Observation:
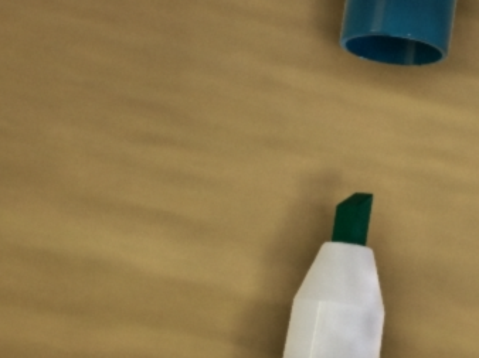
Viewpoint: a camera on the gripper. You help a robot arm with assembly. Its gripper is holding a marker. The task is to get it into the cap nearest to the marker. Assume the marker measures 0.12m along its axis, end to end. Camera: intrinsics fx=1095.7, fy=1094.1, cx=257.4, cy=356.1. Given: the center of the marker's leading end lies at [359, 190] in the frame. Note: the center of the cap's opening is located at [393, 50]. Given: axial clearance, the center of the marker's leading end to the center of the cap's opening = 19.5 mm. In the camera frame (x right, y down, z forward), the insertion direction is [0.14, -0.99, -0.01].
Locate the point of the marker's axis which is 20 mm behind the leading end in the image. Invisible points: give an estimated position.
[336, 340]
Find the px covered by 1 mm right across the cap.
7.5
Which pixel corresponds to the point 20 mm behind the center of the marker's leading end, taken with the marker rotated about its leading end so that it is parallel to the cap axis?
[337, 340]
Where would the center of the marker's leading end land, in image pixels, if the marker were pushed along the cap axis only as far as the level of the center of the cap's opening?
[381, 44]
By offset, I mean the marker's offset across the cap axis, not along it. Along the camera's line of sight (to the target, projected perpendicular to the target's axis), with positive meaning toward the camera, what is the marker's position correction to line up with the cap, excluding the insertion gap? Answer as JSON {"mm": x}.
{"mm": -2.2}
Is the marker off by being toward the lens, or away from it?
Toward the lens, 2.2 mm.
